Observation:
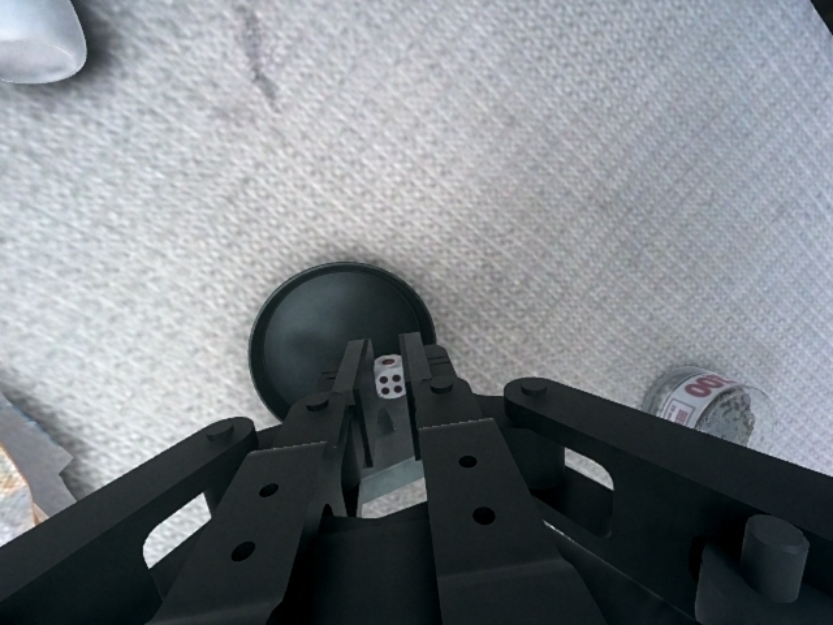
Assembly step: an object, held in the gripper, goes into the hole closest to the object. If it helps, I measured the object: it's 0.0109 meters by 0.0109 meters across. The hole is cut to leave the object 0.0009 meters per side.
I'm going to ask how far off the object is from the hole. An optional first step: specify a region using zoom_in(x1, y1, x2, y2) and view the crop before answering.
zoom_in(340, 320, 510, 490)
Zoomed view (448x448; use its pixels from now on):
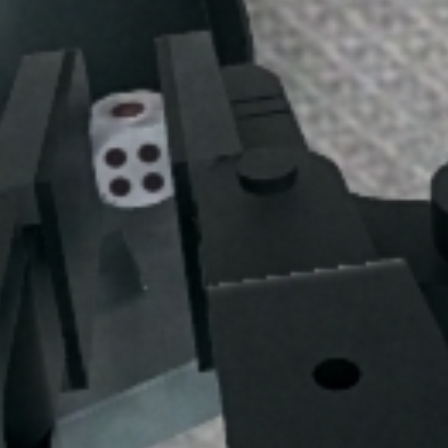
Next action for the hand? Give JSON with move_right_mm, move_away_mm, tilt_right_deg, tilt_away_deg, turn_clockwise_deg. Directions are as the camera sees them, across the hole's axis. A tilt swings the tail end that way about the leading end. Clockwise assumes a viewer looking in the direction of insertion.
{"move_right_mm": -10.1, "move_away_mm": -2.1, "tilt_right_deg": -9, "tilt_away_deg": -8, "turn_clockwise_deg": -13}
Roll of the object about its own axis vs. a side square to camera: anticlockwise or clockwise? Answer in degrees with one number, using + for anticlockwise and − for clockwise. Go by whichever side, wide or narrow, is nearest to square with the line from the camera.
-3.3
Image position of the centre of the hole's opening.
(89, 277)
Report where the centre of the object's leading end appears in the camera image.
(139, 184)
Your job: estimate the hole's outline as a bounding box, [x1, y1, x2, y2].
[34, 227, 147, 332]
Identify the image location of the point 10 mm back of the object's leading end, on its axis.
(129, 116)
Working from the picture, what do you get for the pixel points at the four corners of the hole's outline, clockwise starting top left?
(34, 263), (122, 227), (147, 292), (52, 332)
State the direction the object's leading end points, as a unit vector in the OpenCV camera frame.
[0.11, 0.93, 0.35]
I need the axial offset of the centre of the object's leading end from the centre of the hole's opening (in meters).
0.0098 m
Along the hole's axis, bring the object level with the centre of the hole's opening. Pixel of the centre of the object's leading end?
(156, 238)
